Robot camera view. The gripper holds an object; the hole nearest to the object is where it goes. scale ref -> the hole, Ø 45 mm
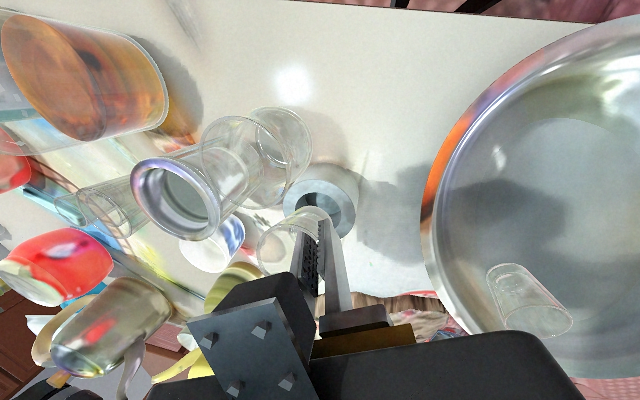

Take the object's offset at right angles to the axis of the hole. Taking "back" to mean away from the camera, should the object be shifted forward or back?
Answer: forward

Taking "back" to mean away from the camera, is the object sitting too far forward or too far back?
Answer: too far back

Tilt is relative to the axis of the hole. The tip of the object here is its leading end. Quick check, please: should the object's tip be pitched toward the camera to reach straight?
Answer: Yes

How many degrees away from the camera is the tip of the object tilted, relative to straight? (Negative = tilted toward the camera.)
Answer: 12°
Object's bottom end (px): (312, 225)
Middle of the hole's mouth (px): (317, 213)
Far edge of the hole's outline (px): (310, 230)
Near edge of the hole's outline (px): (325, 194)
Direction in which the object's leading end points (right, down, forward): [0.21, -0.27, 0.94]
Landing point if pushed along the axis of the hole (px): (316, 215)
